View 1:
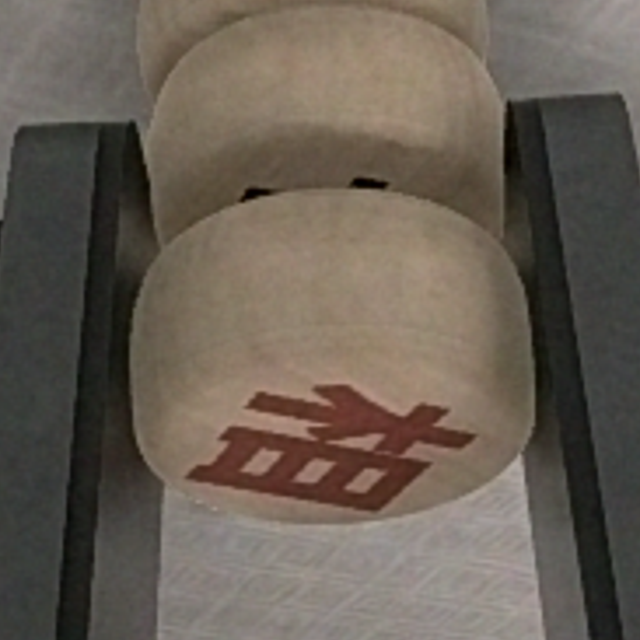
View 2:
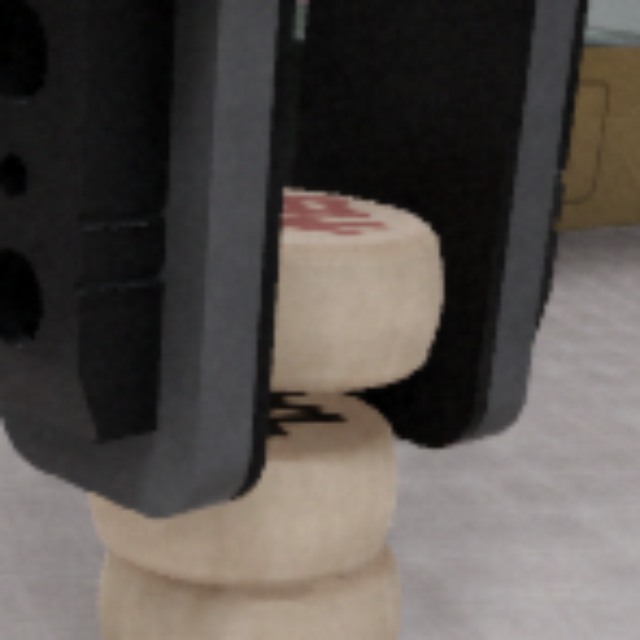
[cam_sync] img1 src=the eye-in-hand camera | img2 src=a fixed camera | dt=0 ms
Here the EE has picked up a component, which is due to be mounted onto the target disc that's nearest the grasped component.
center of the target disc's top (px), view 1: (332, 236)
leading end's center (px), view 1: (328, 287)
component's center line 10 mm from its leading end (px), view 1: (335, 435)
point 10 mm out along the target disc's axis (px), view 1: (338, 375)
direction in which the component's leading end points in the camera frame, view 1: [-0.04, -0.76, 0.64]
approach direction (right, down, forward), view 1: [-0.04, -0.78, 0.63]
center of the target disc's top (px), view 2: (247, 410)
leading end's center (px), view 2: (276, 352)
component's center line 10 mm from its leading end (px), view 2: (285, 224)
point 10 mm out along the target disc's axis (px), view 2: (254, 286)
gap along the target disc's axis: 5.3 mm
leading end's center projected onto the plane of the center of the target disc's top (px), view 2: (272, 417)
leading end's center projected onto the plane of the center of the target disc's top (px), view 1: (325, 216)
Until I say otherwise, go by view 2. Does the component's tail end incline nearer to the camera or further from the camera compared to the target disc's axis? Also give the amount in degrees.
nearer, 1°
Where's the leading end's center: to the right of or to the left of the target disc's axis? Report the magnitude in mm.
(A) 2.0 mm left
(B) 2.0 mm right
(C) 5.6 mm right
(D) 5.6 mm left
B
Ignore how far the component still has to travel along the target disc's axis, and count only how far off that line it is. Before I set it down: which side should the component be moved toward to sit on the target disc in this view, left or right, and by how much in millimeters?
Left, 2.0 millimeters
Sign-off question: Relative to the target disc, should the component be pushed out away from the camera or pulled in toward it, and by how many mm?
Out away from the camera, 1.5 mm
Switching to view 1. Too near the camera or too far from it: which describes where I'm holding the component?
Too near the camera.
